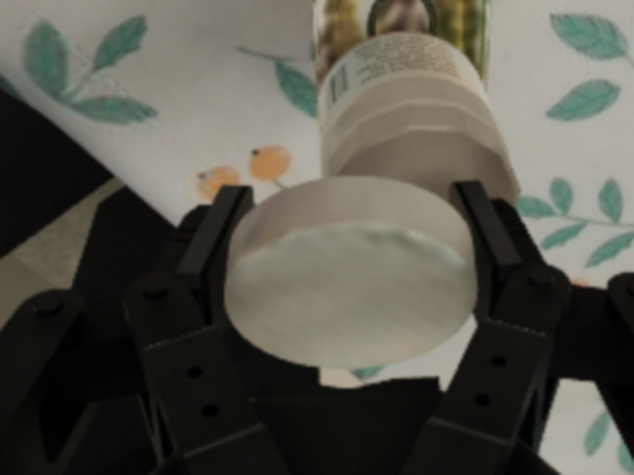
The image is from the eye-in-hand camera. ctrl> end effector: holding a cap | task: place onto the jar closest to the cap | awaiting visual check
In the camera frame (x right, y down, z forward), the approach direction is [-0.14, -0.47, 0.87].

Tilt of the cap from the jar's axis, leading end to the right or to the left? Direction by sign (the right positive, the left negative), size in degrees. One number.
5

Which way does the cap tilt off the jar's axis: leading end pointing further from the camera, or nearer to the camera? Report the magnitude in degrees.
11 degrees nearer

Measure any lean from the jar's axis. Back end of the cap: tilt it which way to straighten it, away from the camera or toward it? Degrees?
Toward the camera, 11°

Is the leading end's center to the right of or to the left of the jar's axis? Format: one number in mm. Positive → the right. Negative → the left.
-18.4

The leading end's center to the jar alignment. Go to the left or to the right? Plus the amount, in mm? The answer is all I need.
18.4 mm right

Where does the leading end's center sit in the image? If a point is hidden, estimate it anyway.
[352, 256]

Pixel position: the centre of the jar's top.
[423, 206]

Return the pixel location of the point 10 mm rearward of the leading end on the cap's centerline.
[352, 294]

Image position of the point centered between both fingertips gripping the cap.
[352, 217]

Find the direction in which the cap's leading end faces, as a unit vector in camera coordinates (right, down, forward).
[-0.06, -0.65, 0.76]

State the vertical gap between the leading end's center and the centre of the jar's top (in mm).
14.9

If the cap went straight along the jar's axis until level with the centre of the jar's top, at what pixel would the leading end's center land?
[348, 214]

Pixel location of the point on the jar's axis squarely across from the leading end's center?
[432, 247]
